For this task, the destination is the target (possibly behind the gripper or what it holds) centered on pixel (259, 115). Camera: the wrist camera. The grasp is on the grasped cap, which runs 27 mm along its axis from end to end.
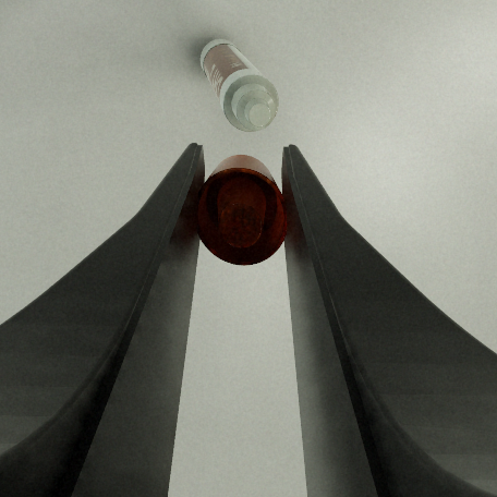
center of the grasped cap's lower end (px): (242, 186)
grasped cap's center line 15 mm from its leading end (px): (237, 208)
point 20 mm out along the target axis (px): (276, 134)
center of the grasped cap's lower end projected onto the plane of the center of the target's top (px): (225, 152)

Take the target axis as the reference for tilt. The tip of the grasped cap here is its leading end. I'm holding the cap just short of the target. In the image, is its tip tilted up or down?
Down

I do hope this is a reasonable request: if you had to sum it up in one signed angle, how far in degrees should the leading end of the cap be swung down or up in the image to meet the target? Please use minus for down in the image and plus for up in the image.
+3°

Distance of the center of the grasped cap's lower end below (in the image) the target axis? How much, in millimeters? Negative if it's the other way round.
+9.6

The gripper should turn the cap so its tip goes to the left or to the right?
So the tip goes to the left.

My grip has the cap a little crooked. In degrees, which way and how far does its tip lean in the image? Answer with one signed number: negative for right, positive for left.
-14°
